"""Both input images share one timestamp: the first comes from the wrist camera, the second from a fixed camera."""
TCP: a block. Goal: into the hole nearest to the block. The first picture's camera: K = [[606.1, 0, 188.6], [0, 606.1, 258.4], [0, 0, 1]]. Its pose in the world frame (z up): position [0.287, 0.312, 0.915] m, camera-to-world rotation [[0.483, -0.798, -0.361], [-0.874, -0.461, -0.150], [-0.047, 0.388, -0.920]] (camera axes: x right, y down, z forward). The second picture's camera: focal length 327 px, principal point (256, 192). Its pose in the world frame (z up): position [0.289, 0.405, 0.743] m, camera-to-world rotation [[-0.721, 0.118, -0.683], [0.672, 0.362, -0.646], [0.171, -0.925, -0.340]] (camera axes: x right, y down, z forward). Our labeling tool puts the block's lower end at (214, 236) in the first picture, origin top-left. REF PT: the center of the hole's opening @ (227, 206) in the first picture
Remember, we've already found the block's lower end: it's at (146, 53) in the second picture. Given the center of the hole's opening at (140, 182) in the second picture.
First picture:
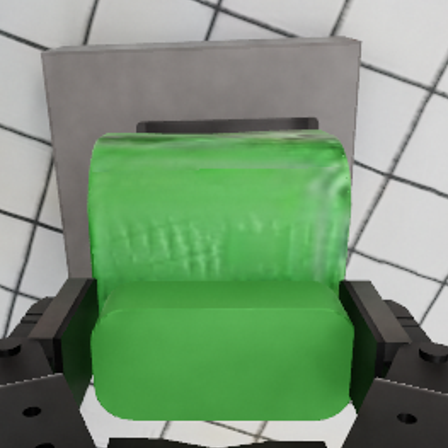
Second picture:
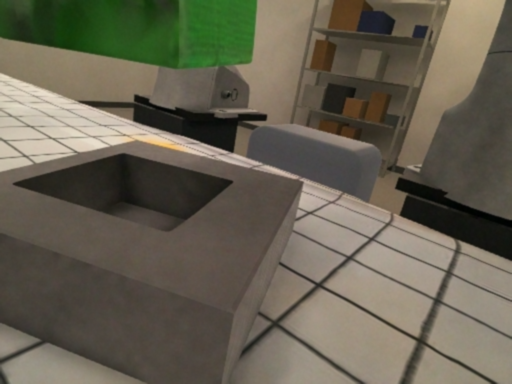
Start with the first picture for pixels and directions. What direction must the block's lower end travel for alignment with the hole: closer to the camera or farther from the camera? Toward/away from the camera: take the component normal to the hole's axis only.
farther
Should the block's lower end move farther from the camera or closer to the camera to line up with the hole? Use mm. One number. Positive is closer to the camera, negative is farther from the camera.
-8.1
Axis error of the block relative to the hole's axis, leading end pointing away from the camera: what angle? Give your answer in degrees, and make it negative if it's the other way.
5
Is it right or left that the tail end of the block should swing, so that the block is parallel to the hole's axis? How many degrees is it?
left, 1 degree
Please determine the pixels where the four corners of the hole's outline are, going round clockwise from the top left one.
(134, 122), (319, 116), (312, 283), (145, 285)
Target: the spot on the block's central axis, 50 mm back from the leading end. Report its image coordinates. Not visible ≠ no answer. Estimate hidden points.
(215, 296)
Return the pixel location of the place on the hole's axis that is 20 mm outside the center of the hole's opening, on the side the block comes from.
(228, 223)
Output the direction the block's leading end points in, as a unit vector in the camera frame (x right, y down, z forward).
[0.03, -0.30, 0.95]
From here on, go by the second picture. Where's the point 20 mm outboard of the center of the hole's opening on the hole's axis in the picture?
(143, 139)
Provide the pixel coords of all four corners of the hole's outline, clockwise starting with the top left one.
(8, 183), (123, 152), (235, 181), (170, 233)
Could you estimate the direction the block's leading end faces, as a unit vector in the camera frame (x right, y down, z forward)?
[-0.13, 0.90, 0.42]
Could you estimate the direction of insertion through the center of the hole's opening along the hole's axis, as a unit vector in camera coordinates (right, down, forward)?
[-0.17, 0.92, 0.34]
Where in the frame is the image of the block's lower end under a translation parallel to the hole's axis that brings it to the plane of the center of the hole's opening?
(139, 189)
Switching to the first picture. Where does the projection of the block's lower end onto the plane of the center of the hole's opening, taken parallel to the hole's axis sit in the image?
(215, 186)
